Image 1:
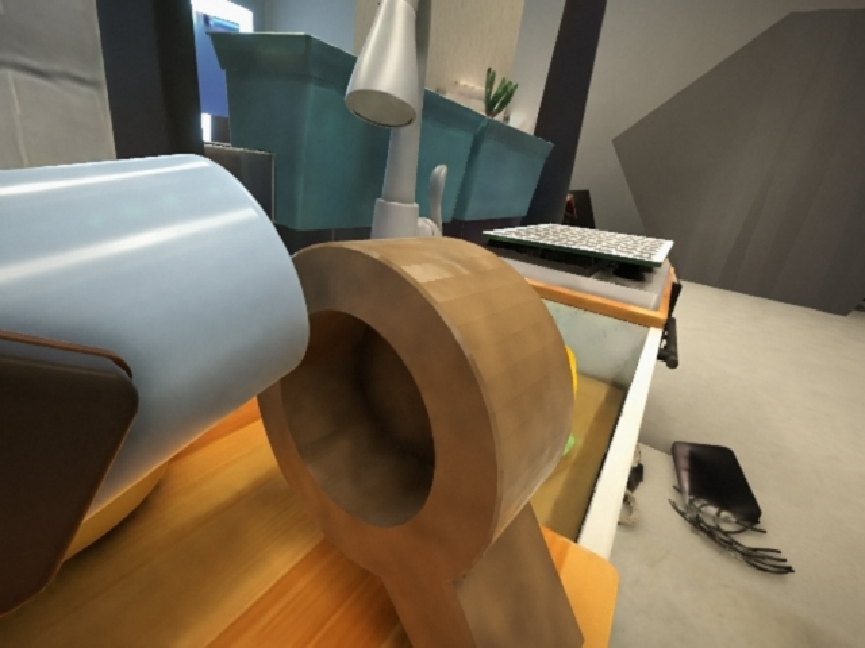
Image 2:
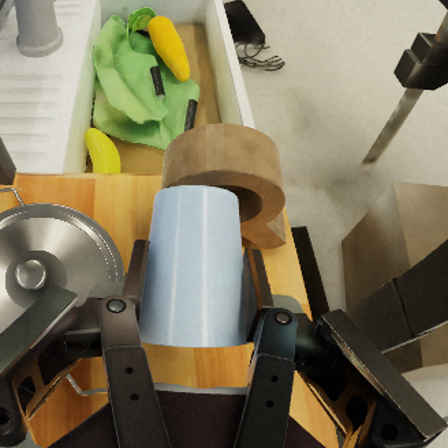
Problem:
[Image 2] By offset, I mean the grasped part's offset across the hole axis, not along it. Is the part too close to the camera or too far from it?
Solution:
Too close
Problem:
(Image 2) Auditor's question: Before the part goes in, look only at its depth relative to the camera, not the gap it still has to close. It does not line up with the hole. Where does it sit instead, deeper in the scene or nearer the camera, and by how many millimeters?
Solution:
Nearer the camera, 28.5 mm
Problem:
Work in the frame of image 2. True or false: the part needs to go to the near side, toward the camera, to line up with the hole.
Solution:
False
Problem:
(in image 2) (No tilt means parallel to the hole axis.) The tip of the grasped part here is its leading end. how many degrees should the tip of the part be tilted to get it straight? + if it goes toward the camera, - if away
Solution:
-15°
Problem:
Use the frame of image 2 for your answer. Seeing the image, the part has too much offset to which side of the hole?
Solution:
The left
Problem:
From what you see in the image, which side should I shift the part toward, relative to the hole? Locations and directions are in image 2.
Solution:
The right
